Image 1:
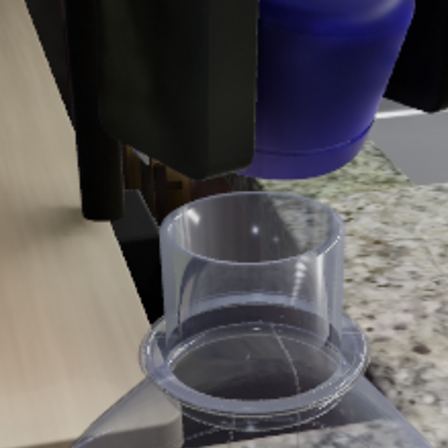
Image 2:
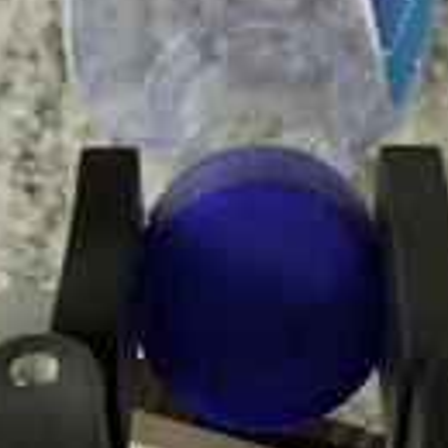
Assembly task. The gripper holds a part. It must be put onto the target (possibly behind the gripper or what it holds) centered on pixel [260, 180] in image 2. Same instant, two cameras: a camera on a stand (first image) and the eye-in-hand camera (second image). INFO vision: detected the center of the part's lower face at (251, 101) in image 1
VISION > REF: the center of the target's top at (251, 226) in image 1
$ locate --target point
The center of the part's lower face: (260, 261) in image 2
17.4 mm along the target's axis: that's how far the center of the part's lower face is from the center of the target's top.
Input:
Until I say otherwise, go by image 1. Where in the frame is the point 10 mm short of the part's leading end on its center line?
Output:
(271, 35)
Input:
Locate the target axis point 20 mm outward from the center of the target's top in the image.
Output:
(250, 82)
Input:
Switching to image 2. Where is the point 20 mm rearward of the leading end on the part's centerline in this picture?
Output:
(262, 311)
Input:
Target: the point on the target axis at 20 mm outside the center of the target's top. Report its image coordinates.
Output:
(263, 273)
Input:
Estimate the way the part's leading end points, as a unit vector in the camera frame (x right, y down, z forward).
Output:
[0.05, -0.24, 0.97]
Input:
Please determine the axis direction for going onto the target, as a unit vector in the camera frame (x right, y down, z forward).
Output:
[0.03, -0.60, 0.80]
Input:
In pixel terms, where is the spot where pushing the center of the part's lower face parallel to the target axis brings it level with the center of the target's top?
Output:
(257, 181)
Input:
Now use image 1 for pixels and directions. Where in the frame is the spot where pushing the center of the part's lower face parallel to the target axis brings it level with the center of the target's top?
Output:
(253, 225)
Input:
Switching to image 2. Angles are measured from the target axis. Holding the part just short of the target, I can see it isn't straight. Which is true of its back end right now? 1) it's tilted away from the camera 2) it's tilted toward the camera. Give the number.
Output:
2
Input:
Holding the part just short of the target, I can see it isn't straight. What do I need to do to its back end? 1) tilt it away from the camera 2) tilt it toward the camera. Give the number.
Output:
1
